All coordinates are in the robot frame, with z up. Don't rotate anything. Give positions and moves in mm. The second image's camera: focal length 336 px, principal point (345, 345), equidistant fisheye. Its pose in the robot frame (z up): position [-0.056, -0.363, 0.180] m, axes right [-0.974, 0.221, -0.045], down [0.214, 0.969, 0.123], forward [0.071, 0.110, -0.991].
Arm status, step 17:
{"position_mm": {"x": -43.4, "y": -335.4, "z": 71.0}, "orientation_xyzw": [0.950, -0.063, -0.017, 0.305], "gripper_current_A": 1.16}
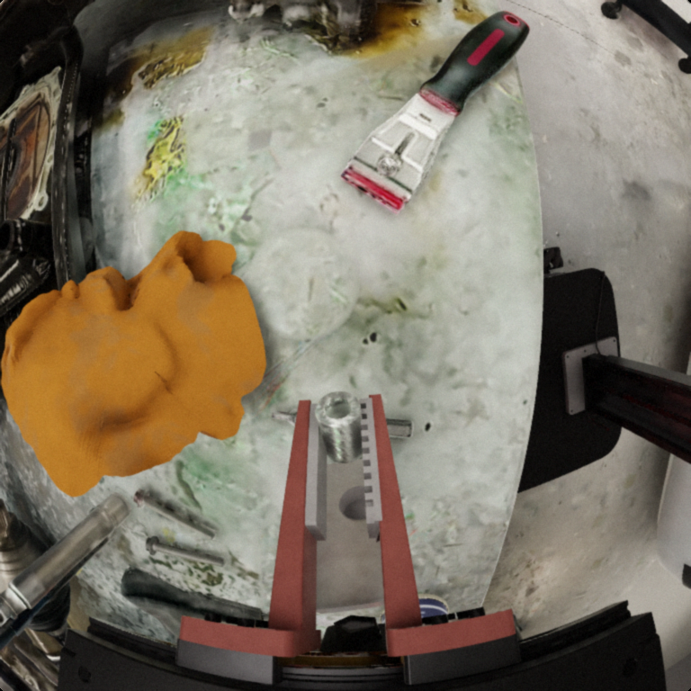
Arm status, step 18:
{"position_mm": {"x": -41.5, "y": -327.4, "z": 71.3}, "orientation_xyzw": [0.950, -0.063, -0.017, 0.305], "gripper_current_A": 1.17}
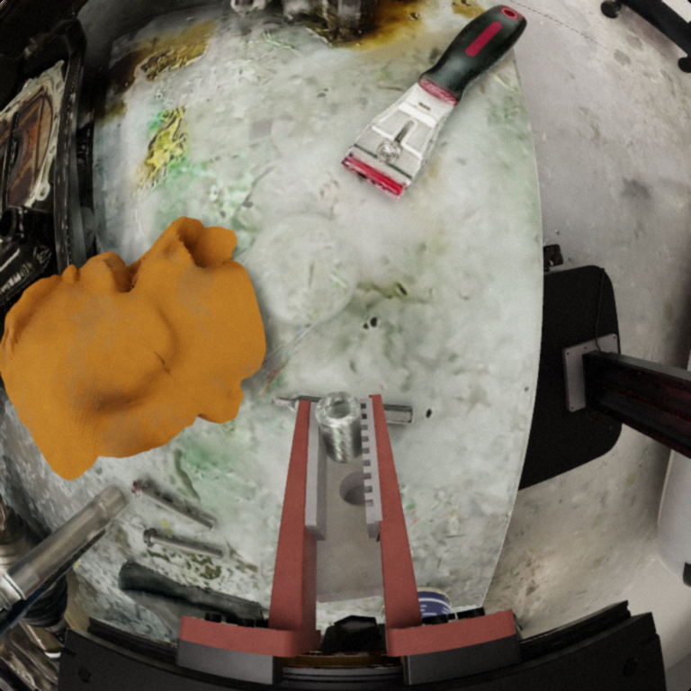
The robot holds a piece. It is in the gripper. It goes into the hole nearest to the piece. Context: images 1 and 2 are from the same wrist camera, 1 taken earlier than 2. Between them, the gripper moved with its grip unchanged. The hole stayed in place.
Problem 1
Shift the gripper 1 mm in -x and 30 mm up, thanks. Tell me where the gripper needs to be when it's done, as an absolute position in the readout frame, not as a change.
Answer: {"x": -42.5, "y": -327.4, "z": 101.3}
